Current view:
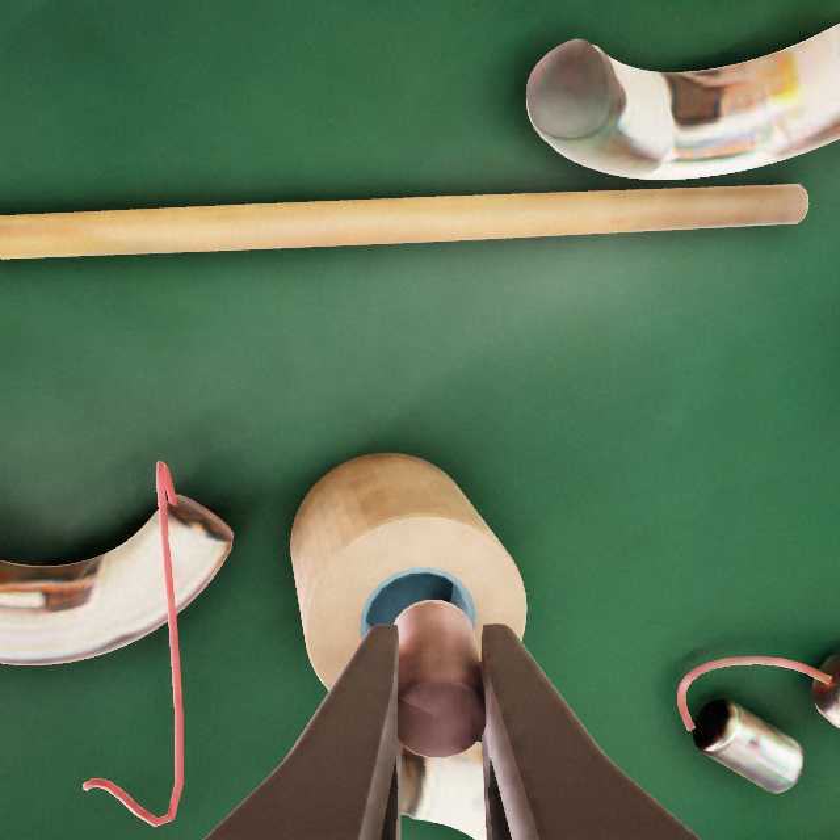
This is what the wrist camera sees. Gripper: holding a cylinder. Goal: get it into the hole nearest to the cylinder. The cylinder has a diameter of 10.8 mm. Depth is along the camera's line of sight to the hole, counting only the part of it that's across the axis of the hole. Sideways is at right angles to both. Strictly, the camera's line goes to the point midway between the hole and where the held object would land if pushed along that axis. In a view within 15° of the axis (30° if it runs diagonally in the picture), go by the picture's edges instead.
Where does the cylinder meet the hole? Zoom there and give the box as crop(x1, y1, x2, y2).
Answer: crop(270, 470, 620, 820)
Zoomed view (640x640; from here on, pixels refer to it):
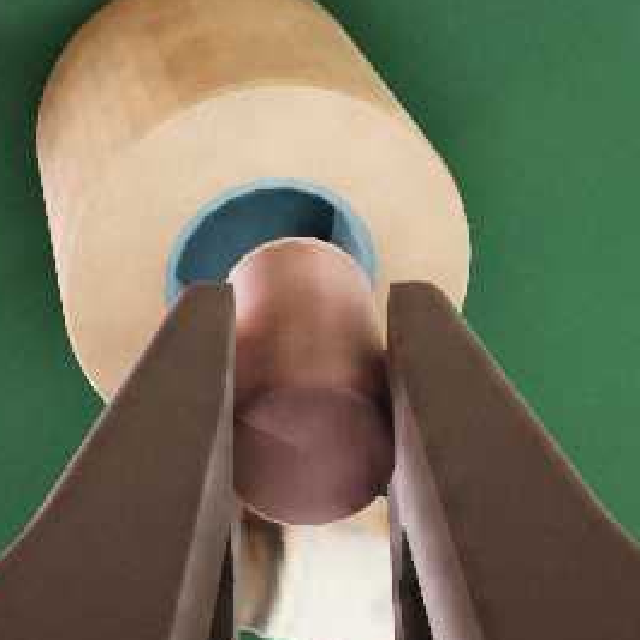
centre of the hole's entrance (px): (271, 278)
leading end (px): (296, 302)
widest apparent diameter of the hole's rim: 197 px
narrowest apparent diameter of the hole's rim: 175 px
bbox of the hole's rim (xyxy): [174, 187, 366, 367]
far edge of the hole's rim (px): (307, 358)
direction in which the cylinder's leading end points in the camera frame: [-0.03, -0.27, 0.96]
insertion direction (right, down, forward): [-0.19, -0.23, 0.95]
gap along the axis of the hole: 10.5 mm
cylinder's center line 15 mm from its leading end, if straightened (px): (344, 408)
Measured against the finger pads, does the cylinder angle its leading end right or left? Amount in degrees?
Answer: left, 2°
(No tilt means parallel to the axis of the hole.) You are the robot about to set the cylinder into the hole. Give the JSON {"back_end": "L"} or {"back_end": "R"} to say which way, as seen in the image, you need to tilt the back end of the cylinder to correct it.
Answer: {"back_end": "R"}
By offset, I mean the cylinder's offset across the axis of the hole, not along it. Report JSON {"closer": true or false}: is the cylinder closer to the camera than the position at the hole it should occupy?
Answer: {"closer": true}
